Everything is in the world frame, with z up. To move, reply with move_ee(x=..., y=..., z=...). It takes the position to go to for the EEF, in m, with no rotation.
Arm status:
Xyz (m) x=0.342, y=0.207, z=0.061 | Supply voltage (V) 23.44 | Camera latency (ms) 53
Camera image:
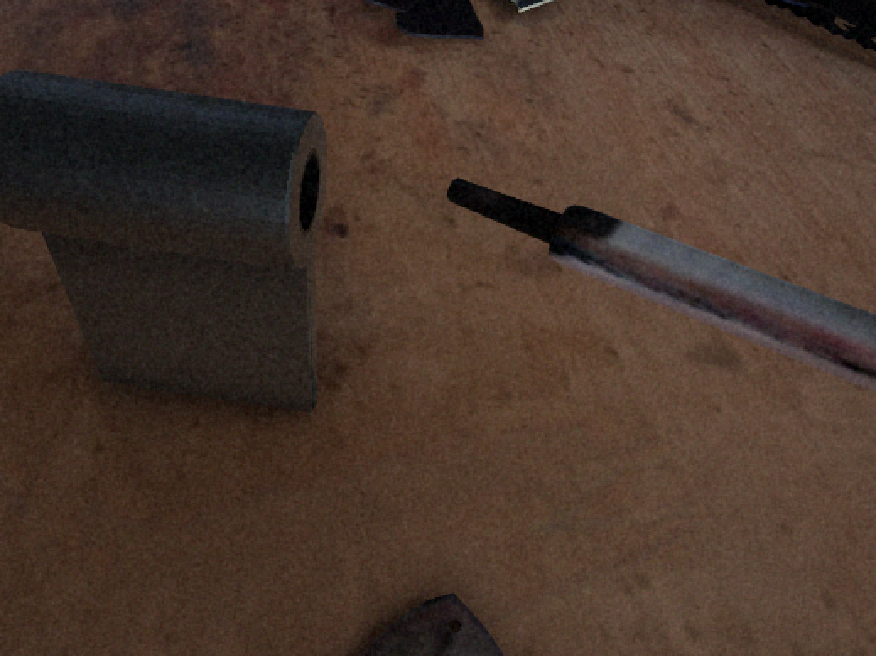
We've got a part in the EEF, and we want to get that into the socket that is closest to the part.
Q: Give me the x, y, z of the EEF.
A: x=0.342, y=0.207, z=0.061
